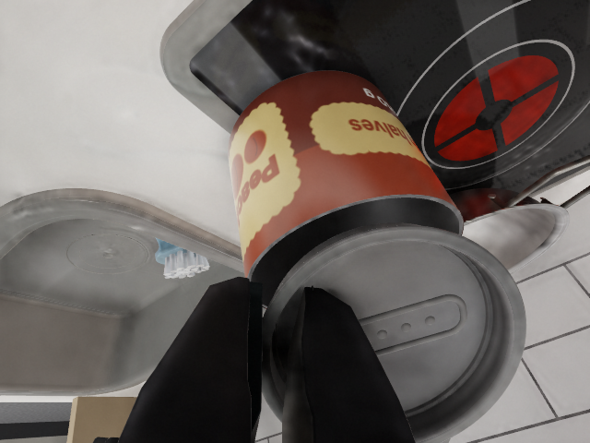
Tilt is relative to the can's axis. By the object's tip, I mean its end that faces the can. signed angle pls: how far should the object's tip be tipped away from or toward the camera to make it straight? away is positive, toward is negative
-36°
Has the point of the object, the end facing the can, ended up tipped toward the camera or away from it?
Away from it
